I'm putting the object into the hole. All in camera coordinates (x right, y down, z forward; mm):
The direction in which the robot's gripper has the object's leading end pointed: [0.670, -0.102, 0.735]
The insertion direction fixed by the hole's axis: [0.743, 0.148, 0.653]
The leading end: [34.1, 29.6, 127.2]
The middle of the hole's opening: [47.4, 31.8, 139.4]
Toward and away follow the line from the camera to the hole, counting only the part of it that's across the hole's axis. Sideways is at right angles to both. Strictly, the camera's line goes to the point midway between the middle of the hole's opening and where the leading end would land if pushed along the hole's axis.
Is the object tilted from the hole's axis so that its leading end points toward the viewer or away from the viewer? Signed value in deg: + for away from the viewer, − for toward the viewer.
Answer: 4
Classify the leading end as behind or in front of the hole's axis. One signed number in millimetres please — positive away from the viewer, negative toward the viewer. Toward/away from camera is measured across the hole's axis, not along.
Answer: -0.4
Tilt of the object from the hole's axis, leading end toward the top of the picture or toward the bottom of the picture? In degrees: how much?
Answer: 15° up
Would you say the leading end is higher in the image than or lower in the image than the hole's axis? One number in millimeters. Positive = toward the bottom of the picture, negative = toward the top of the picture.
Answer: 0.5
